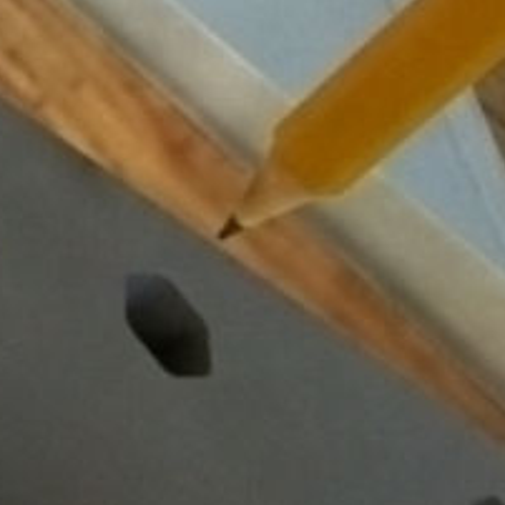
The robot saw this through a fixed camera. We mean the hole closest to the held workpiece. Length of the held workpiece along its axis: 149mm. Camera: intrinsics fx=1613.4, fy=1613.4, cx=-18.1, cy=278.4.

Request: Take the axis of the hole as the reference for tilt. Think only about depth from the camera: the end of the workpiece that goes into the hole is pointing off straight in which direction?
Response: Away from the camera

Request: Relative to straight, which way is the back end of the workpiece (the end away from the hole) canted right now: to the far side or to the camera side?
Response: Camera side

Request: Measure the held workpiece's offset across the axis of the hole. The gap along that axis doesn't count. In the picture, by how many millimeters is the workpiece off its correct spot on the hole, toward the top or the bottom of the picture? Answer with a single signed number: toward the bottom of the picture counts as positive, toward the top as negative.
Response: -3.9 mm

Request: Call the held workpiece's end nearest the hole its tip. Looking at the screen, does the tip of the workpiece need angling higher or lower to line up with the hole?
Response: Higher
